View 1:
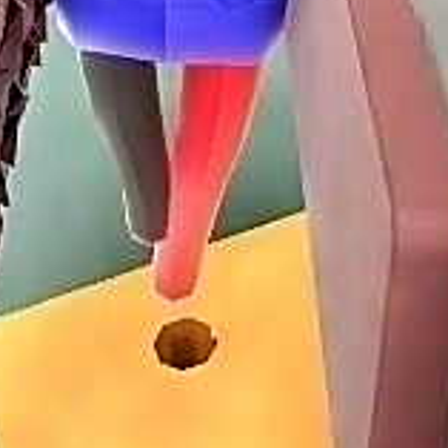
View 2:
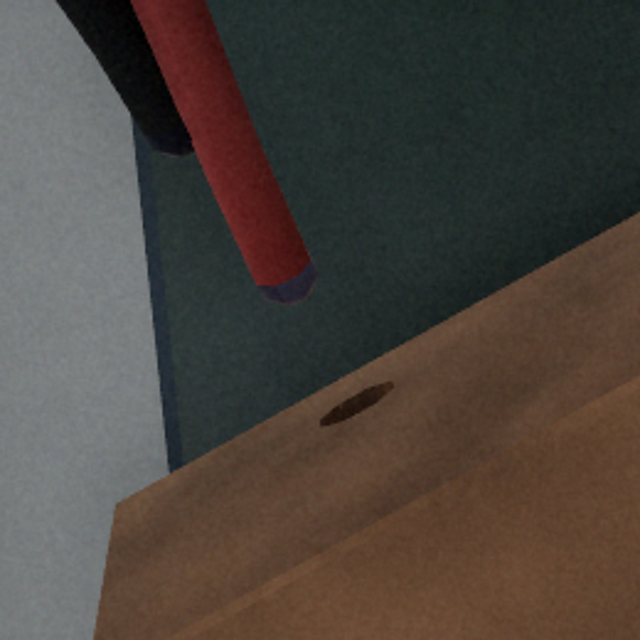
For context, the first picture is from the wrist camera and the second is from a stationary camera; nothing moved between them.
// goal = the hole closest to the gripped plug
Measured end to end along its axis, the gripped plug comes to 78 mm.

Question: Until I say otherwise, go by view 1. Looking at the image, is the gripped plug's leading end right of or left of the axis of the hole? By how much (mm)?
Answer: 0.3 mm right
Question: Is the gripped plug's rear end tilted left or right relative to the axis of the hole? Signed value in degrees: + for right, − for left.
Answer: 6
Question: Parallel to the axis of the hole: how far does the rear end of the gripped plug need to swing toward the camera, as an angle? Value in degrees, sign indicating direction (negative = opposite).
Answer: -18
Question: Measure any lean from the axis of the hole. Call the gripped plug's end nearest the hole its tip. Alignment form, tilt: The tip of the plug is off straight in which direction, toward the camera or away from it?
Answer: The tip is off straight by 18° away from the camera.
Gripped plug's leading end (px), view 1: (174, 288)
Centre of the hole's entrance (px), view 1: (185, 343)
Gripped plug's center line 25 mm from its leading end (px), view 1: (179, 186)
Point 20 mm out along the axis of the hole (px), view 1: (158, 228)
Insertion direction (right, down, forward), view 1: [0.15, 0.80, 0.58]
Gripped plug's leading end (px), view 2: (297, 297)
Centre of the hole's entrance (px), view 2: (356, 404)
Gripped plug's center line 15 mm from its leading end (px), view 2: (218, 142)
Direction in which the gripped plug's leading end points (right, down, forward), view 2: [0.31, 0.68, 0.66]
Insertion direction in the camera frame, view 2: [0.45, 0.80, 0.39]
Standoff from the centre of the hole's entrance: 10.2 mm
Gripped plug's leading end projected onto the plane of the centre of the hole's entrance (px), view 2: (359, 403)
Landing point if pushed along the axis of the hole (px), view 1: (187, 344)
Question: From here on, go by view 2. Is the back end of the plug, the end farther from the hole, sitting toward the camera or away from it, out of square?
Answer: Toward the camera
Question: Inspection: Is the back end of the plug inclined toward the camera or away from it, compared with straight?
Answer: The back end is inclined 19° toward the camera.
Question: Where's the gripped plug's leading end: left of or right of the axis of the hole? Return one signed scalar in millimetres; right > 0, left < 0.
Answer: 0.2
